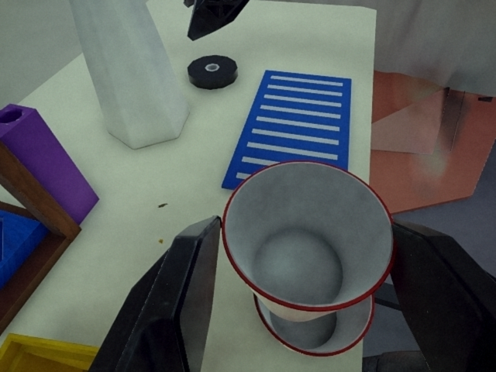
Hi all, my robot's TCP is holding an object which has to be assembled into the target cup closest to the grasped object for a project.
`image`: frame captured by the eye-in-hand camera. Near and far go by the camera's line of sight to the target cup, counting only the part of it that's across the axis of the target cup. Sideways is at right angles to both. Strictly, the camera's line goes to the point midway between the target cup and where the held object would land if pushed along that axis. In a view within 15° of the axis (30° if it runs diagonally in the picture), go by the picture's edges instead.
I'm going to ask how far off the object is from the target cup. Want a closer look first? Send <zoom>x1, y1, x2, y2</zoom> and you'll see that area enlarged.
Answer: <zoom>140, 82, 430, 372</zoom>
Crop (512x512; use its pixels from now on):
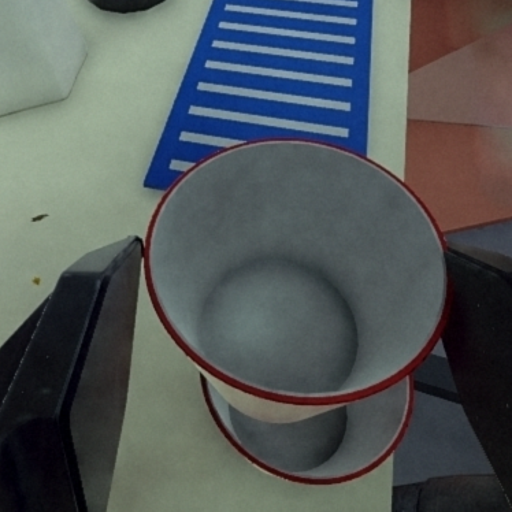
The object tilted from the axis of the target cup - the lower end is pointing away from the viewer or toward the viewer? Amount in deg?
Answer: 1° away
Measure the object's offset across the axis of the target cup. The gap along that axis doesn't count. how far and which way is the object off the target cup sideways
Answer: 8.3 mm left
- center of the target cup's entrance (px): (304, 364)
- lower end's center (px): (273, 349)
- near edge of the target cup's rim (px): (272, 465)
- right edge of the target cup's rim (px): (405, 406)
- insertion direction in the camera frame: [0.02, 0.63, 0.78]
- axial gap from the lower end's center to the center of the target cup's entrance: 3.4 mm
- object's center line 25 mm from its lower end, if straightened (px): (285, 306)
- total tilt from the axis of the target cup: 2°
